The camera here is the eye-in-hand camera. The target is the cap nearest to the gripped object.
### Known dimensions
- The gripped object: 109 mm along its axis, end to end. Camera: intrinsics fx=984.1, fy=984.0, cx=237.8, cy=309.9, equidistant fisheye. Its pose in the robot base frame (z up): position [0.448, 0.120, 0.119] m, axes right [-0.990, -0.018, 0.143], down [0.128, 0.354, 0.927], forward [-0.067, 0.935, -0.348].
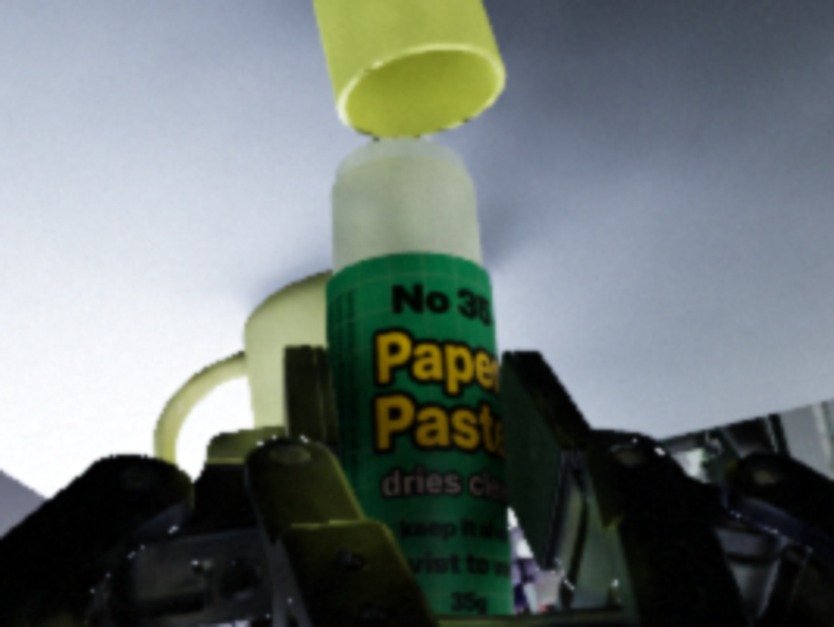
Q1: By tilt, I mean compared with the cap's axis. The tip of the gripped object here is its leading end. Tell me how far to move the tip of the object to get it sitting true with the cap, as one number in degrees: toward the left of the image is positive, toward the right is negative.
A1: 8°
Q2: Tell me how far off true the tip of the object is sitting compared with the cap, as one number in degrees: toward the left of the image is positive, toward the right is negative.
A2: -8°
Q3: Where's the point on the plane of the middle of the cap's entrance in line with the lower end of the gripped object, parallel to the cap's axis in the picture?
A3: (395, 149)
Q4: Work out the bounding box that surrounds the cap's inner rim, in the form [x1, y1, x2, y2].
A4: [345, 49, 498, 135]
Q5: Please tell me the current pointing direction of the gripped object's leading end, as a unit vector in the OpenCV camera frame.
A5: [0.02, -0.92, 0.40]
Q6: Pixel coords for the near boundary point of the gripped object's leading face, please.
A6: (391, 136)
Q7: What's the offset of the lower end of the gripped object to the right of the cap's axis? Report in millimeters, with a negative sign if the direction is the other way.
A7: -7
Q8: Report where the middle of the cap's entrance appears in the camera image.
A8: (422, 95)
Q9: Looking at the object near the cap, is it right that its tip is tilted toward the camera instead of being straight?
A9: No
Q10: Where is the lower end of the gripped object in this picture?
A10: (400, 171)
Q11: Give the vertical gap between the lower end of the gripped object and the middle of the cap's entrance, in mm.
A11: 5 mm
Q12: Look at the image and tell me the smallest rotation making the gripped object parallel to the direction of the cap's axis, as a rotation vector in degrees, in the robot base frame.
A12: [-3, -9, 0]
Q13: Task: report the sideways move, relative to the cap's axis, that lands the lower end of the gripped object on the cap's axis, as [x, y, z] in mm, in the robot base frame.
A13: [-1.8, -18.9, 0.0]
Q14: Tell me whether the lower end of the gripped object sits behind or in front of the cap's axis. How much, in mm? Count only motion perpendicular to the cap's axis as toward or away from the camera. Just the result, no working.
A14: Behind, 17 mm
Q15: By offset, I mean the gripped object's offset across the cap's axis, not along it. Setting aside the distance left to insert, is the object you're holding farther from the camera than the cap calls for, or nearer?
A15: Farther
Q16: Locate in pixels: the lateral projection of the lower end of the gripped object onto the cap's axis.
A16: (428, 117)
